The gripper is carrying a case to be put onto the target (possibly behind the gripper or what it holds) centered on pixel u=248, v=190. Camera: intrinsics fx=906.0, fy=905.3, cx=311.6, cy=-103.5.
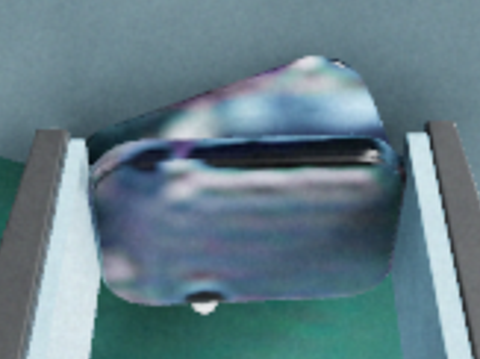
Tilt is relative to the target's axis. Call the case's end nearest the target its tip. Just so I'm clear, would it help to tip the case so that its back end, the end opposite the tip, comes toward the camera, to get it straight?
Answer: Yes
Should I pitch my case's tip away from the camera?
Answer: Yes.
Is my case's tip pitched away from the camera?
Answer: No.
